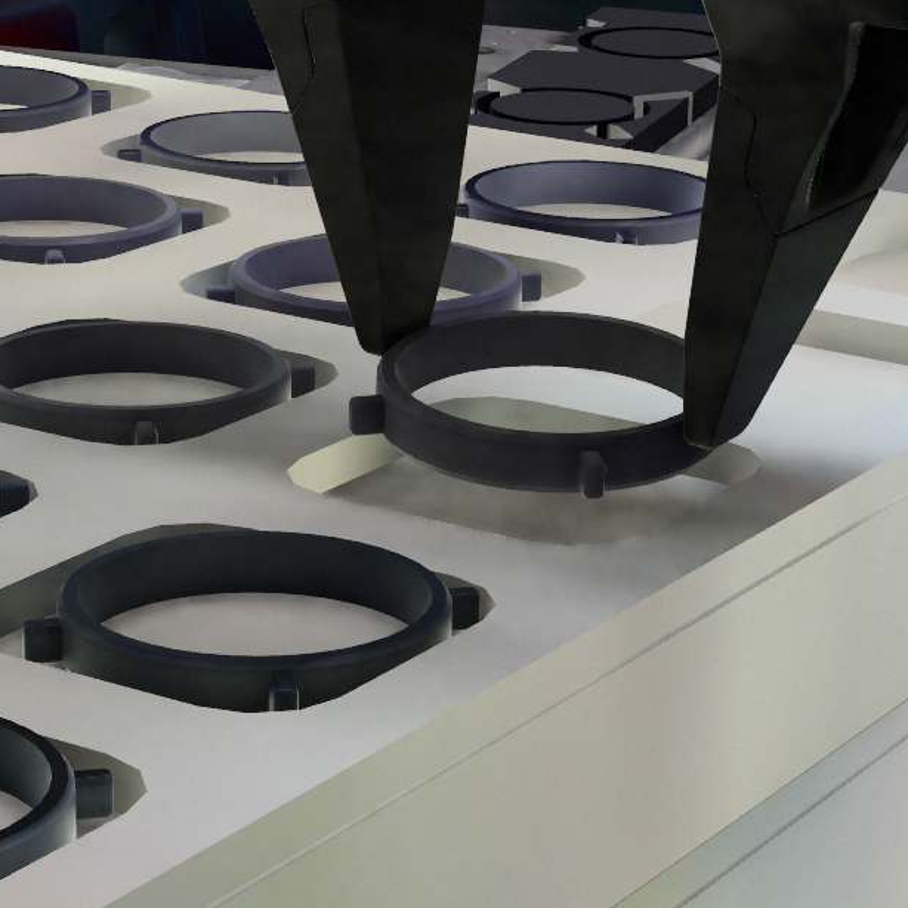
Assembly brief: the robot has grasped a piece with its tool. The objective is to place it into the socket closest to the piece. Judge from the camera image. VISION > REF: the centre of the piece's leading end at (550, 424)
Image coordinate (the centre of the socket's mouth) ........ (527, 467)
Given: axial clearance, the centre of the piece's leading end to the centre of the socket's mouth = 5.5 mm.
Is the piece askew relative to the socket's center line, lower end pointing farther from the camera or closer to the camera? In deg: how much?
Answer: Farther, 5.3°
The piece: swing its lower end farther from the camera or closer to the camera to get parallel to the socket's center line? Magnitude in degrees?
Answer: Closer, 5.3°
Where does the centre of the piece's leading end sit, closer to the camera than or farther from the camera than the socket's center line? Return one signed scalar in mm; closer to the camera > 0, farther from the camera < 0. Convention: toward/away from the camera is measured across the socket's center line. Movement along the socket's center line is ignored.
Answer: -1.8
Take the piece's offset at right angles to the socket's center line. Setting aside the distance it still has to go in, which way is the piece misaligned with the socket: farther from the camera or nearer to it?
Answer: Farther
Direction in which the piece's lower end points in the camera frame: [-0.03, 0.91, 0.41]
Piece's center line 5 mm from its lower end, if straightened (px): (551, 388)
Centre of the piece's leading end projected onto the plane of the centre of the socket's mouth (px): (549, 463)
